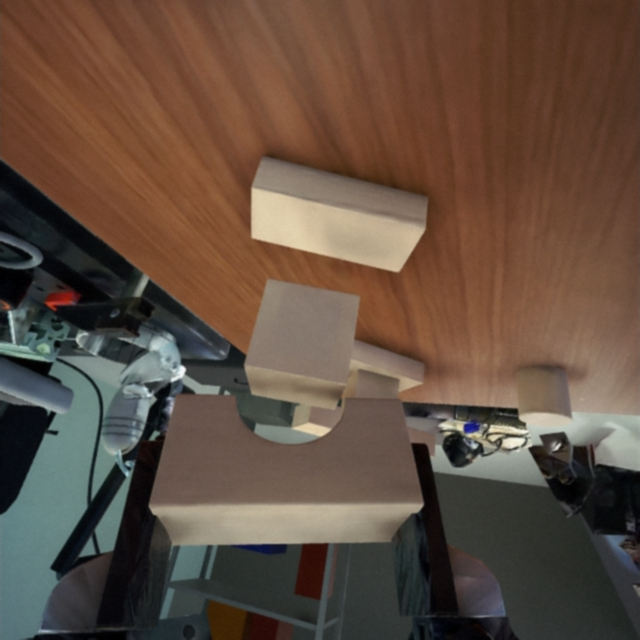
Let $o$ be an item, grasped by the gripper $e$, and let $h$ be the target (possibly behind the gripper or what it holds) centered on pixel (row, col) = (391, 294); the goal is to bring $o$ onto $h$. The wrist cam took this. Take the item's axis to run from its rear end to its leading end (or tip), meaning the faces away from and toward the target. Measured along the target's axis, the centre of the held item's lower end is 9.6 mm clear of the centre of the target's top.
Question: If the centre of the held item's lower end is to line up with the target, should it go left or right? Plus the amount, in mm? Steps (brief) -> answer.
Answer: Leading end at (289, 422), target at (294, 391)
Gap along the axis ≈ 9.6 mm
Pushed straight on, it lands at (295, 391)
Its miss has a component of 1.7 px right
Scale that way ≈ 3.27 px/mm
Offset = 1.7 / 3.27 = 0.5 mm
=> left, 0.5 mm

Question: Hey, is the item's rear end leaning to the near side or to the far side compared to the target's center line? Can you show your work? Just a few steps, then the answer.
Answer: If it were straight, the item would be seen about 79° from end-on
It's seen about 61° from end-on
Its rear end leans 79 - 61 = 18° to the near side, so its leading end points to the far side
=> near side

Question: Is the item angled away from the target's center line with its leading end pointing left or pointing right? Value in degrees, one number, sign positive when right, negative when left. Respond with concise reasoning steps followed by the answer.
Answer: Leading end at (289, 422)
20 mm back along its center line: (288, 491)
If it were straight, that would be at (274, 495)
The difference has a component of 12.6 px right
At about 3.75 px/mm, that's 12.6 / 3.75 = 3.4 mm
Its rear end leans asin(3.4 / 20) = 10° that way, so its leading end points left
=> -10

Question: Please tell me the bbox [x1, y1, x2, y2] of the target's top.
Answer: [242, 365, 348, 411]

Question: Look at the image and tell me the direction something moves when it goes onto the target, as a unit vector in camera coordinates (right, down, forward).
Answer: [0.17, -0.88, 0.44]

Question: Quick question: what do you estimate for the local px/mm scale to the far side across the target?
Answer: 0.9

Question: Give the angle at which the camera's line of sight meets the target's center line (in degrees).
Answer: 74 degrees

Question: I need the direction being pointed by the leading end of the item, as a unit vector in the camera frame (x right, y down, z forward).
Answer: [-0.04, -0.72, 0.69]

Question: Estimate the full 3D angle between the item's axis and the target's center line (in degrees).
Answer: 21 degrees
